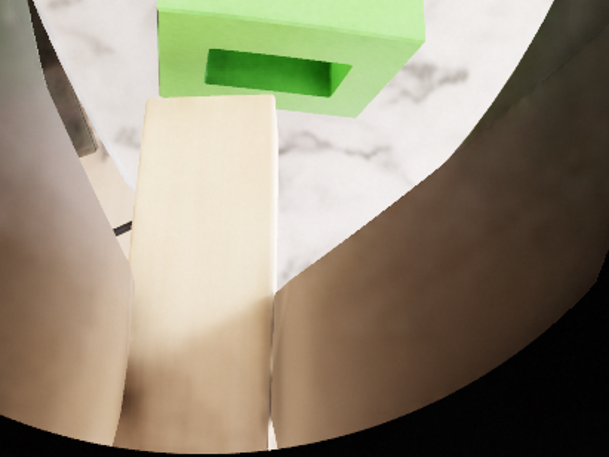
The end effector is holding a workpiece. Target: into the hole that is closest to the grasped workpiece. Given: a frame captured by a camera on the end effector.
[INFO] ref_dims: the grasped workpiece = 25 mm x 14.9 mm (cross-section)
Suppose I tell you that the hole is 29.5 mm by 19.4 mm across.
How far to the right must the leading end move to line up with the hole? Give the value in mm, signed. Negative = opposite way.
11.9
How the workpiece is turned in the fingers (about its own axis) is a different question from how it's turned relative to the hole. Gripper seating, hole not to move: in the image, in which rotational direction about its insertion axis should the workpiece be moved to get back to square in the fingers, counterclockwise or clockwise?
Clockwise
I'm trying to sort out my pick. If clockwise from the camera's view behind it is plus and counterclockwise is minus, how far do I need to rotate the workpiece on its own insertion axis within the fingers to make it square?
12°
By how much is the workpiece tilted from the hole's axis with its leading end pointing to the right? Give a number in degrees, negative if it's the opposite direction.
-2
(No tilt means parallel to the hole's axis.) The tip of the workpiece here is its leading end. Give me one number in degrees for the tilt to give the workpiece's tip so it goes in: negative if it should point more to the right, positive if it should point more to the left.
-2°
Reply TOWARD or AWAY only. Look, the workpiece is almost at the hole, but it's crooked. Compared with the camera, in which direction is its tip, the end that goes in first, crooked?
AWAY
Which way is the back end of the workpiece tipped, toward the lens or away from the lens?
Toward the lens
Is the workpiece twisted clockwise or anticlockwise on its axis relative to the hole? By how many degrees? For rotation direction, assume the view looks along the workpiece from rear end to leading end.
anticlockwise, 13°
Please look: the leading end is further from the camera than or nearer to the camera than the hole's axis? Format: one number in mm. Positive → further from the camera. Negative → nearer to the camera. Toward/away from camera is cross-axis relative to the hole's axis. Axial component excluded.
-4.3
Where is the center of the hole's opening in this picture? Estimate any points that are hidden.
(274, 74)
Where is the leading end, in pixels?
(214, 114)
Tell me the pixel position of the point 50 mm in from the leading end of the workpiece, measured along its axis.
(199, 367)
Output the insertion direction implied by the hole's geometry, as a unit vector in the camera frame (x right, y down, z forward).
[0.09, -0.97, 0.24]
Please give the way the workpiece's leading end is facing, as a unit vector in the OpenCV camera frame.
[0.06, -0.89, 0.45]
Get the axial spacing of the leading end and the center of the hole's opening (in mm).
11.6 mm
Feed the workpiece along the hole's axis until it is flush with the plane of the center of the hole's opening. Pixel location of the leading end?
(218, 62)
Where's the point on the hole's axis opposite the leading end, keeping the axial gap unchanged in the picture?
(271, 125)
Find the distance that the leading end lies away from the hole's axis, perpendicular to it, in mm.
12.7 mm
